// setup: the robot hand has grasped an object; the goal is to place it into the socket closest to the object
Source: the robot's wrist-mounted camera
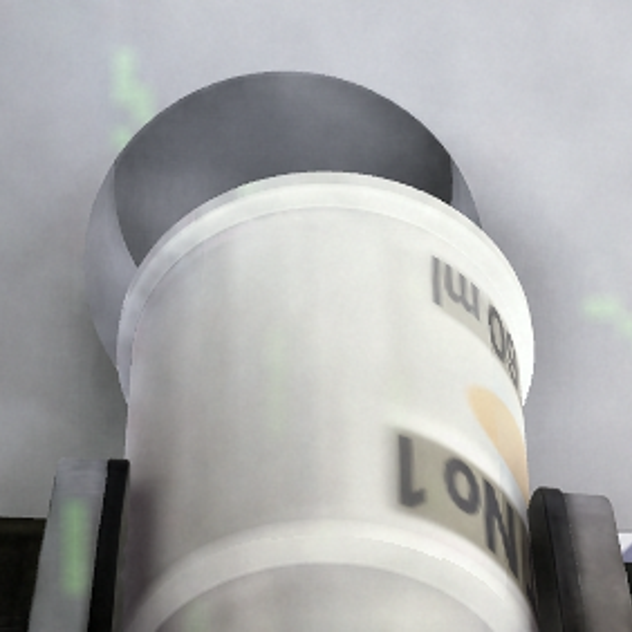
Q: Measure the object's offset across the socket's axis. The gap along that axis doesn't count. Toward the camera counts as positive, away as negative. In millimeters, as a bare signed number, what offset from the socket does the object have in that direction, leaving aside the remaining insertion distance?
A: -6.1

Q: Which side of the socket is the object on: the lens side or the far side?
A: the far side

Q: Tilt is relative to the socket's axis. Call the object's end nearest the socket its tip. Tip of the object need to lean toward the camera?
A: No

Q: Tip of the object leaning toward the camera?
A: Yes

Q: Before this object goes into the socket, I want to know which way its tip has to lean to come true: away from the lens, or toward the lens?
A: Away from the lens

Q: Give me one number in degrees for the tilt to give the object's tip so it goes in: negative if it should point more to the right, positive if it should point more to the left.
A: +2°

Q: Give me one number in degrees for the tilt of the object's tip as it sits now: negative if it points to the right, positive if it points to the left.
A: -2°

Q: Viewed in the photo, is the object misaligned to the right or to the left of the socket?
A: Right

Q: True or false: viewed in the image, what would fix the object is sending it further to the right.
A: False
